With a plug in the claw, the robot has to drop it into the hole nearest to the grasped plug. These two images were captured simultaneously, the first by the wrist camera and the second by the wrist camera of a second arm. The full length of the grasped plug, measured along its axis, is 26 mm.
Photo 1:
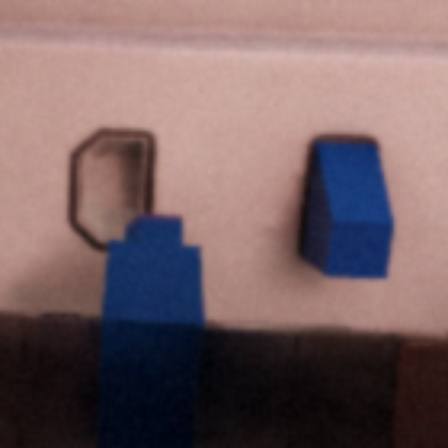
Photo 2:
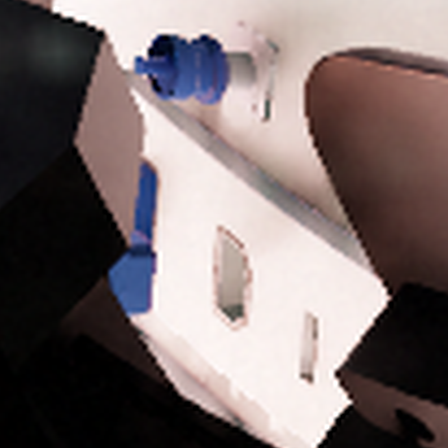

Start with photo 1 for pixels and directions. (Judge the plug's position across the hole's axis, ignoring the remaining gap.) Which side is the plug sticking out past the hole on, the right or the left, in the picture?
right

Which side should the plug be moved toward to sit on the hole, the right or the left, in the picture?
left

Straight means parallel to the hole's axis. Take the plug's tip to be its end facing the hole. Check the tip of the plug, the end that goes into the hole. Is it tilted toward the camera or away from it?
Toward the camera

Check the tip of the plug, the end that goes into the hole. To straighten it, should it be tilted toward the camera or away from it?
Away from it
